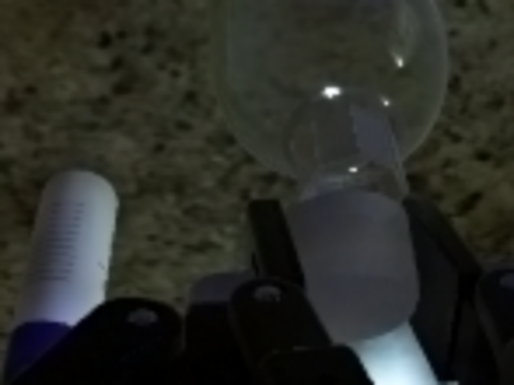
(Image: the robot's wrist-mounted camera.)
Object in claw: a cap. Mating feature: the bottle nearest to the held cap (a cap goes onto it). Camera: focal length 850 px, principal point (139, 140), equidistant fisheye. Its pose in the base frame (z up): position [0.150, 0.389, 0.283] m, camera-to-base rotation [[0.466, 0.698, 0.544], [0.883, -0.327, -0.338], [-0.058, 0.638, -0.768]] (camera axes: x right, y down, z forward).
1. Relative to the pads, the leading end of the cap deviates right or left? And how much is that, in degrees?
Right, 1.3°

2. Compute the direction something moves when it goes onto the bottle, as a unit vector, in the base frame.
[0.00, 0.00, -1.00]

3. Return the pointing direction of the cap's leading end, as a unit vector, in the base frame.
[-0.14, 0.05, -0.99]

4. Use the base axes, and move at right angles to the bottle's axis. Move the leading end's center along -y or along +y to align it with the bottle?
+y

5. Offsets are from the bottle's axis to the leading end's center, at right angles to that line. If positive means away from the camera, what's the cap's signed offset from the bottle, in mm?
+4 mm

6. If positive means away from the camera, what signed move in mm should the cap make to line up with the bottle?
-4 mm

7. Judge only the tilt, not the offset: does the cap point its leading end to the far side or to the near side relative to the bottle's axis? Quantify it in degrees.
Near side, 8.7°

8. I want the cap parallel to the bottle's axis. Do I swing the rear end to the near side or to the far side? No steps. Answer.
Near side
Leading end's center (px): (340, 231)
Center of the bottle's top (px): (355, 195)
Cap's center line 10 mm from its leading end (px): (346, 273)
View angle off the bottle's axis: 44.3°
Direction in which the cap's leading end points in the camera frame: [0.03, -0.75, 0.66]
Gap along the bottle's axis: 6 mm
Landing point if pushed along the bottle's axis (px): (337, 212)
